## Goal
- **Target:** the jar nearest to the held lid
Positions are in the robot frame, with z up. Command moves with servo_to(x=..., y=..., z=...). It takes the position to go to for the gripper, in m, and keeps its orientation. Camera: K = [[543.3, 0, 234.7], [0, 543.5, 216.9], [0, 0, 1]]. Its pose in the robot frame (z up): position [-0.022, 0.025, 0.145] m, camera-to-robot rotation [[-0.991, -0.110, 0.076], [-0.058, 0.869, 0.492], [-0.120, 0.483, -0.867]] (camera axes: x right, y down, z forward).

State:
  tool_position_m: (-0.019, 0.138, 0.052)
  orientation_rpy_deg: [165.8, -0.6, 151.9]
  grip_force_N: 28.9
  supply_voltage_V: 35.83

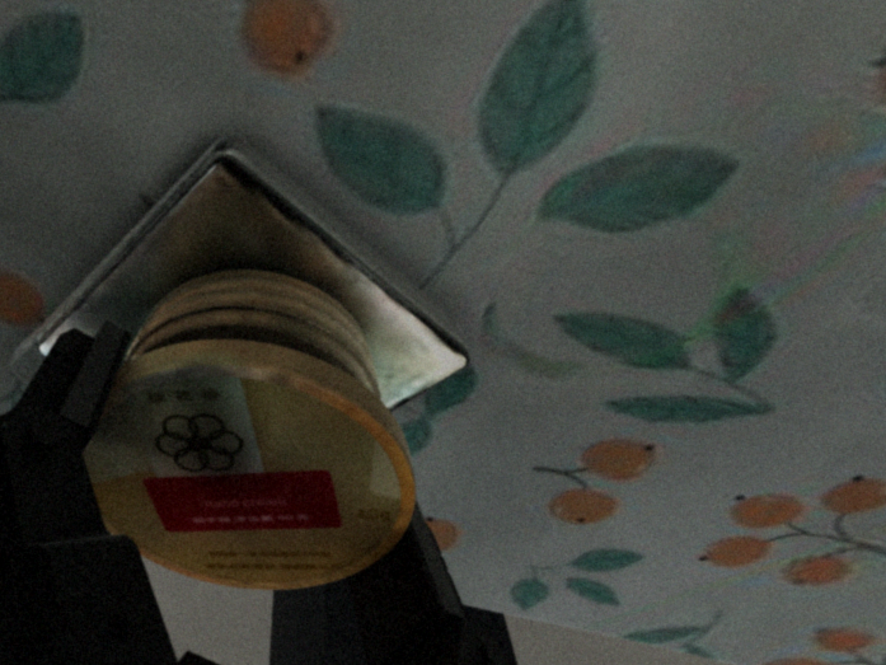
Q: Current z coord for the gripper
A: 0.052
